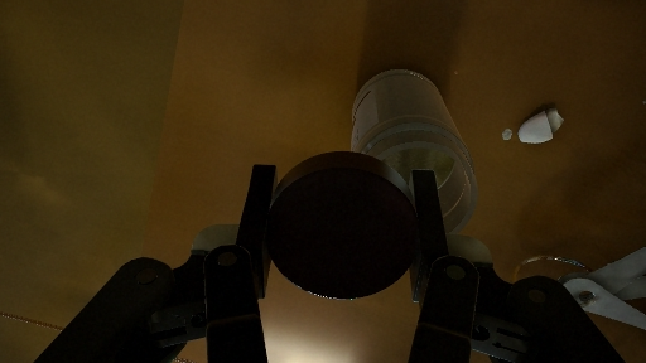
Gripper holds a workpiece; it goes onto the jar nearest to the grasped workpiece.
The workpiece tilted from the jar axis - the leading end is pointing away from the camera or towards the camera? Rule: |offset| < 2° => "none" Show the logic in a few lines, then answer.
If it were straight, the workpiece would be seen about 30° from end-on
It's seen about 30° from end-on
Its rear end leans 30 - 30 = 0°
Answer: none
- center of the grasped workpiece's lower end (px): (342, 217)
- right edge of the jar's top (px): (478, 192)
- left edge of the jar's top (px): (355, 202)
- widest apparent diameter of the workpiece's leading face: 146 px
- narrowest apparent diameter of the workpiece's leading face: 125 px
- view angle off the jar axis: 28°
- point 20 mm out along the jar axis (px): (423, 230)
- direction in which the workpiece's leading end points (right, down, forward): [0.04, -0.45, 0.89]
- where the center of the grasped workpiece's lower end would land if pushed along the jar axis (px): (343, 200)
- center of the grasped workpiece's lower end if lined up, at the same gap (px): (419, 214)
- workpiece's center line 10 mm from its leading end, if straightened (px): (341, 234)
